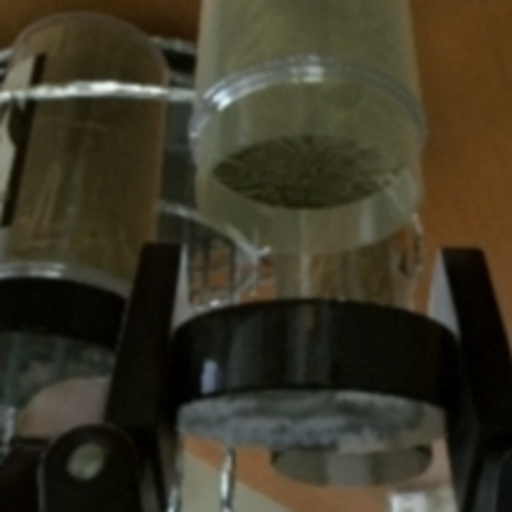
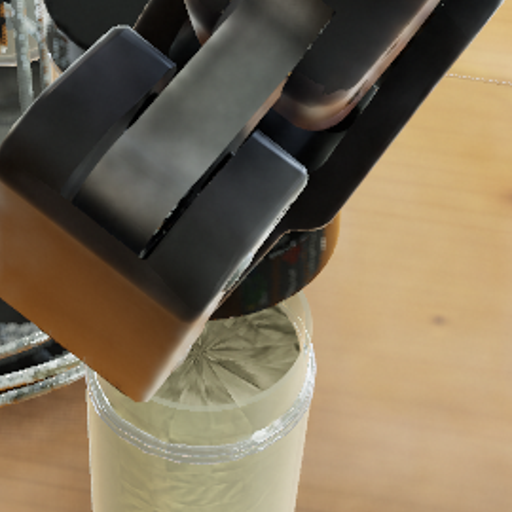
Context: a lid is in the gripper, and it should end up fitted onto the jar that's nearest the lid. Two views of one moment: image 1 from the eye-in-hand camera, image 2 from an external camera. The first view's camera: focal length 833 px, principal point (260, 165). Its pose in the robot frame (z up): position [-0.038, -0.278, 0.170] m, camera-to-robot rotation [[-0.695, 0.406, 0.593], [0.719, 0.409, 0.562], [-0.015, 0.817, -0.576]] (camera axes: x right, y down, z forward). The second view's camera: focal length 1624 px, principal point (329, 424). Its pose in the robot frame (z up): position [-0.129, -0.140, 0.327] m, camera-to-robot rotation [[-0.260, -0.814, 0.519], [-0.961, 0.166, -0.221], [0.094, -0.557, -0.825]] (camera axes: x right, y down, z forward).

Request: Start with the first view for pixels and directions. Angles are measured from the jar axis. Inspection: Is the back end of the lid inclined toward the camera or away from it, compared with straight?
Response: The back end is inclined 6° away from the camera.

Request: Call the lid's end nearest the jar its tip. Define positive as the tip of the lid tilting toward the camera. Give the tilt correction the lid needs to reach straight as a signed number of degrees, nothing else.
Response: -6

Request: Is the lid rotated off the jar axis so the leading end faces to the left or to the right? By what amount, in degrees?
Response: right, 1°

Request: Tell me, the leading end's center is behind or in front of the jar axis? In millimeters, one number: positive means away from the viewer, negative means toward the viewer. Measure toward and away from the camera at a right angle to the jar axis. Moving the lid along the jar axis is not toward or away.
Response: 0
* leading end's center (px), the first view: (312, 346)
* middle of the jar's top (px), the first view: (308, 199)
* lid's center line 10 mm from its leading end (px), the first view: (312, 410)
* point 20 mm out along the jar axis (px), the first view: (310, 302)
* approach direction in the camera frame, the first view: [0.01, -0.82, 0.58]
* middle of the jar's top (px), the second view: (203, 320)
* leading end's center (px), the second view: (206, 221)
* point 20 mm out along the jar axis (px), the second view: (206, 250)
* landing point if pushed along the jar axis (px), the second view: (202, 321)
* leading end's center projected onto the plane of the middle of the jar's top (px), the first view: (309, 200)
